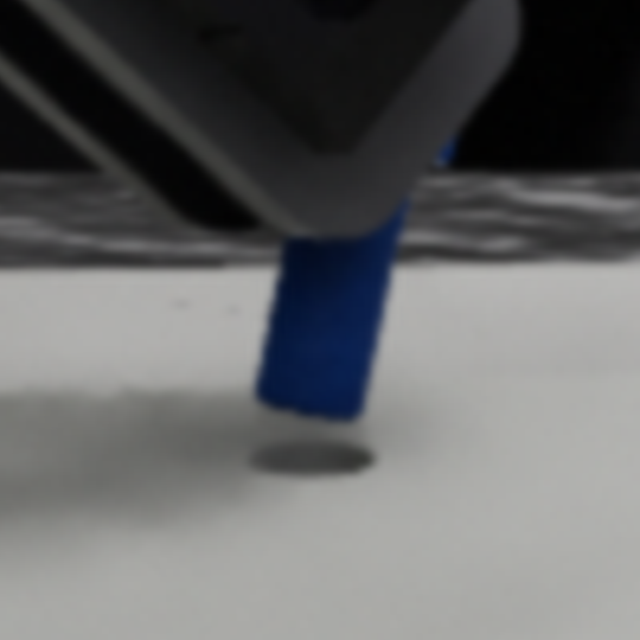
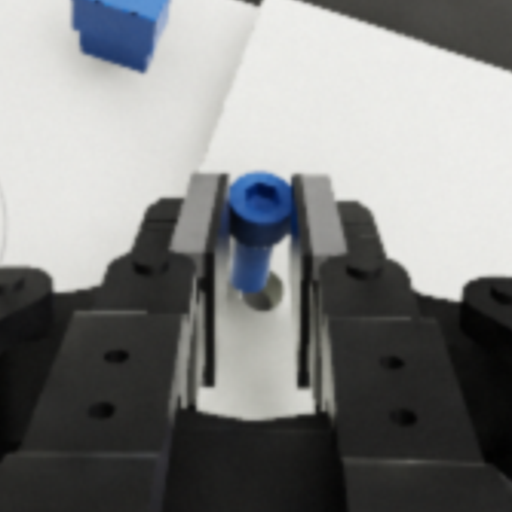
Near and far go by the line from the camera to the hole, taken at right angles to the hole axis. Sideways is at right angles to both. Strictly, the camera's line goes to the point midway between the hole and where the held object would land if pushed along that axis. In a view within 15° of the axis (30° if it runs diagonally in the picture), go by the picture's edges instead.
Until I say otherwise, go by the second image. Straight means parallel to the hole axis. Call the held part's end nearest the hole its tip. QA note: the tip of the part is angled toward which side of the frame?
Right
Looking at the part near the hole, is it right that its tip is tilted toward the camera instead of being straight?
Yes
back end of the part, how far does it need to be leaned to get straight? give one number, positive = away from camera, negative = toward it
-11°
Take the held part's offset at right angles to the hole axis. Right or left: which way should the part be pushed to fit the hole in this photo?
It should be pushed to the right.
